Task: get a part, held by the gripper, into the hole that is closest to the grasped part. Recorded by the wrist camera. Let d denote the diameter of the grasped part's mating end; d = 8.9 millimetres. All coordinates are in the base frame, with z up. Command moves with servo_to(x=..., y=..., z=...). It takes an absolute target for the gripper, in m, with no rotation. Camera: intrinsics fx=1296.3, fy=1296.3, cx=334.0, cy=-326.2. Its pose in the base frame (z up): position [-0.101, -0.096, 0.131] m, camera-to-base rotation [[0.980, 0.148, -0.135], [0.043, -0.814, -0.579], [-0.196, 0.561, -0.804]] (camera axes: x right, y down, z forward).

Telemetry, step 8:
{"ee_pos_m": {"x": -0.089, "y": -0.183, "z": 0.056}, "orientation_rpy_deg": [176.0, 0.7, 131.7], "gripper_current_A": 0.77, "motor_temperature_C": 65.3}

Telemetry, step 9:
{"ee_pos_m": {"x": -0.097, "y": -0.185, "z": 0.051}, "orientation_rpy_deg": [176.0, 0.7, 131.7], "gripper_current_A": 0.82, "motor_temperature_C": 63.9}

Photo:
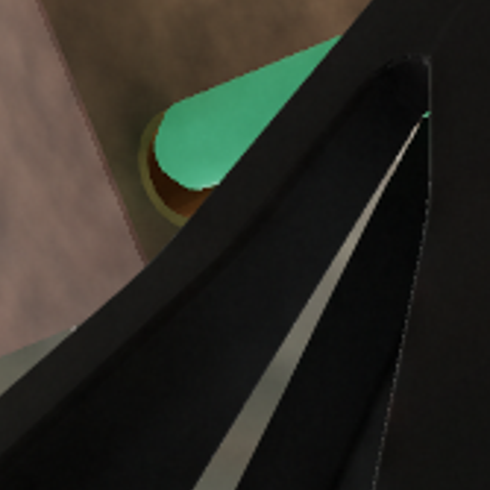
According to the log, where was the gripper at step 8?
{"x": -0.089, "y": -0.183, "z": 0.056}

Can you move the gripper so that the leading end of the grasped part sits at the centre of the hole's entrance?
servo_to(x=-0.096, y=-0.188, z=0.051)
